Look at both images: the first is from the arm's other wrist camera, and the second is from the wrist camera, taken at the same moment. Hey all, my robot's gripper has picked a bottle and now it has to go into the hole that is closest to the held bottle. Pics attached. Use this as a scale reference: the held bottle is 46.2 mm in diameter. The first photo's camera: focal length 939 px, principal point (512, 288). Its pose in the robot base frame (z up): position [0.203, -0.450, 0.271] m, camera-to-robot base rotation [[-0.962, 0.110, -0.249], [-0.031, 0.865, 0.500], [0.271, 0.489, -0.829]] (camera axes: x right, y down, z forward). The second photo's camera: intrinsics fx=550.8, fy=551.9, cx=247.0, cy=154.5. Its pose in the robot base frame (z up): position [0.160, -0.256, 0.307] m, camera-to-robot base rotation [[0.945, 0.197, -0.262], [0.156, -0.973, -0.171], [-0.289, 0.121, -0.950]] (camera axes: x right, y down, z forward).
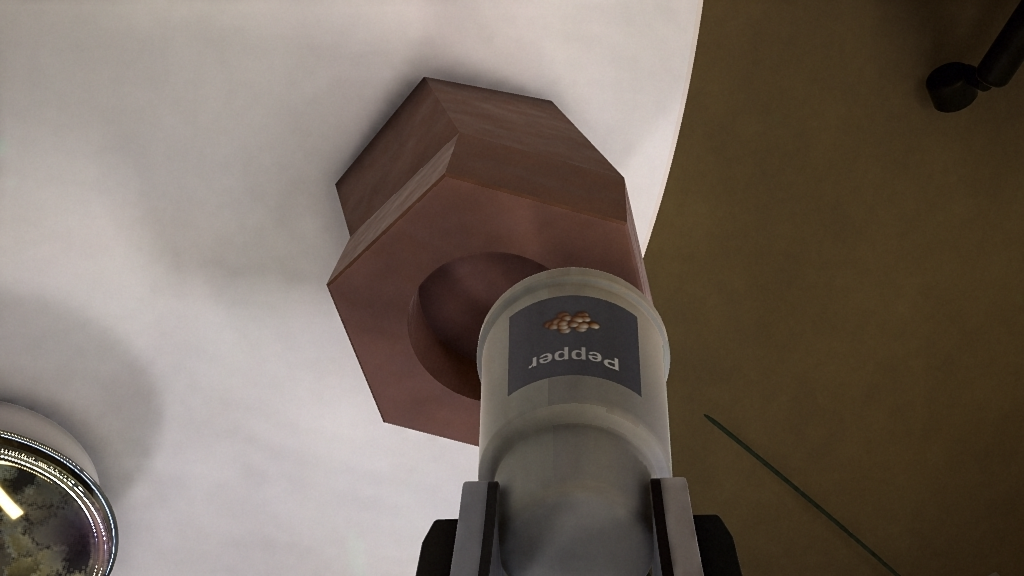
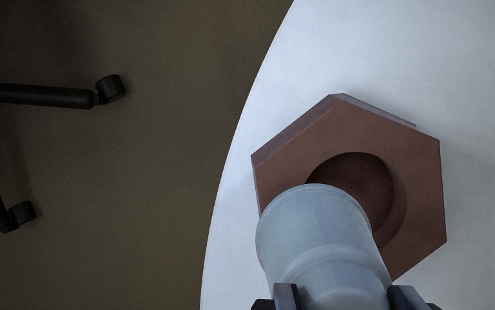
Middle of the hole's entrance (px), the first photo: (496, 331)
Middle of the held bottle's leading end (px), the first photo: (572, 352)
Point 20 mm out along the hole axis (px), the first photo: (488, 373)
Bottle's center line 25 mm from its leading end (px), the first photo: (573, 408)
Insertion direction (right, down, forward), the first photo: [0.08, -0.50, 0.86]
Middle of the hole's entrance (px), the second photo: (353, 205)
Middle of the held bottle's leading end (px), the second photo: (312, 237)
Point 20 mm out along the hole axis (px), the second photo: (365, 219)
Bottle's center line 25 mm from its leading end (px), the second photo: (321, 264)
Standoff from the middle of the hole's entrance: 23 mm
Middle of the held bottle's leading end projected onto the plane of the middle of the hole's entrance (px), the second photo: (303, 220)
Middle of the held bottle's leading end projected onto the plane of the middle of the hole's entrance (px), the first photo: (574, 304)
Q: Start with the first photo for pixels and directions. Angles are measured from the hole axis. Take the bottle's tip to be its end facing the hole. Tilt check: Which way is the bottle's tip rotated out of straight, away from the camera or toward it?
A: The tip is rotated 4° away from the camera.
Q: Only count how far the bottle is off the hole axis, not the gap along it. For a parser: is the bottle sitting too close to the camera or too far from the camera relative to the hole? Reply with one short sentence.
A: It is too close to the camera.
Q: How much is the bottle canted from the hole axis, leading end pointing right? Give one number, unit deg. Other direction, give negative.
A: -1
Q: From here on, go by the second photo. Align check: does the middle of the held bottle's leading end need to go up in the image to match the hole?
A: Yes
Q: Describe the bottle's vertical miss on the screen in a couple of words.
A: Too far down
